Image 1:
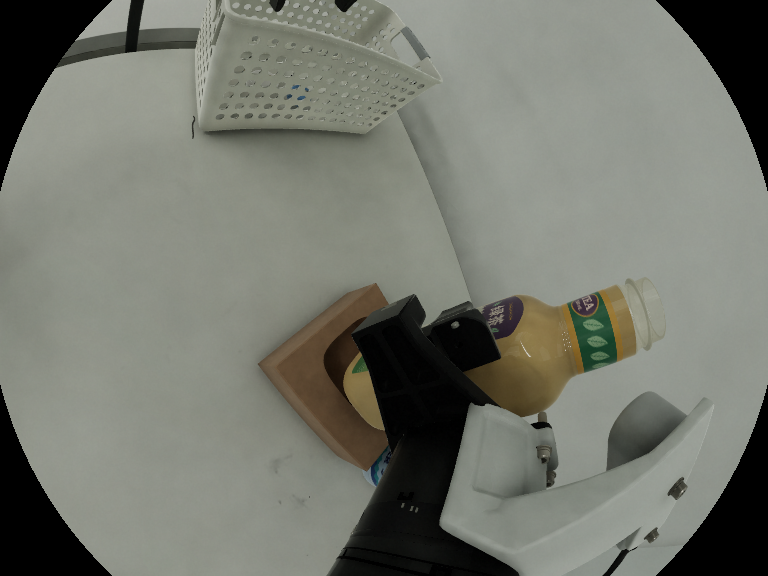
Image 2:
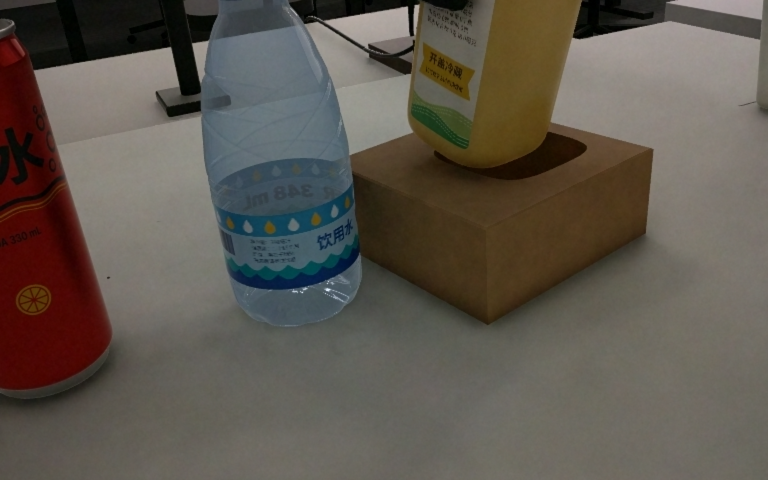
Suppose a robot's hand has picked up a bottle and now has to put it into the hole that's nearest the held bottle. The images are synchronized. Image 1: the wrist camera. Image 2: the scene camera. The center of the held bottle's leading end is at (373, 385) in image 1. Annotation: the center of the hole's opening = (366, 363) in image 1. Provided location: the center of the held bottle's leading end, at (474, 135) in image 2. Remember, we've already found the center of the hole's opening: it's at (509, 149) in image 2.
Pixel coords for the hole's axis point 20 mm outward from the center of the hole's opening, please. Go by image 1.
(381, 363)
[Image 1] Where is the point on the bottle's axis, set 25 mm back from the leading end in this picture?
(398, 381)
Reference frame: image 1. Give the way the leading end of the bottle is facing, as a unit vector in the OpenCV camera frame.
[-0.76, 0.33, 0.56]
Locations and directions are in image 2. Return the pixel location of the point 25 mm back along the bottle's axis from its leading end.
(482, 92)
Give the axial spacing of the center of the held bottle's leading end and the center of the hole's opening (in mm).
9.4
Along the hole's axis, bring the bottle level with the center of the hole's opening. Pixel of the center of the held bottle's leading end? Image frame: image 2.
(474, 152)
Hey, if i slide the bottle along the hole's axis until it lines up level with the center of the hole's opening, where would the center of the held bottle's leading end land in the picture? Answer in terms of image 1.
(366, 384)
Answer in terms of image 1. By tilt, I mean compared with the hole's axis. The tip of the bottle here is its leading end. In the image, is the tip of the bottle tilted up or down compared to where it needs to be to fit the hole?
down
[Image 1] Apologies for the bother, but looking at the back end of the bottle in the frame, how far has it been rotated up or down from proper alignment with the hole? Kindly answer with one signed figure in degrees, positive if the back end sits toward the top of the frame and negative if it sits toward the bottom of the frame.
+11°
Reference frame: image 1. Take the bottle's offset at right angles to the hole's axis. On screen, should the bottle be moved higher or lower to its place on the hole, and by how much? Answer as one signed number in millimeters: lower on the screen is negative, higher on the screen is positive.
+17.9 mm
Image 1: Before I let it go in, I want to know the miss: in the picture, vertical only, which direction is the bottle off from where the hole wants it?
Down
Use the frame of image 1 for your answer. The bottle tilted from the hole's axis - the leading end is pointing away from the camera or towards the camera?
towards
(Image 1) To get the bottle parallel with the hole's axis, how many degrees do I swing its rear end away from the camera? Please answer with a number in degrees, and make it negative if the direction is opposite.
-9
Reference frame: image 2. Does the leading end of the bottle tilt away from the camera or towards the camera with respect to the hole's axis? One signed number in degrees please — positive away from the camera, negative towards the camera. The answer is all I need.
+9
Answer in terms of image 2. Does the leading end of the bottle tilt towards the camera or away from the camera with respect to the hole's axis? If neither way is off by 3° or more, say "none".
away
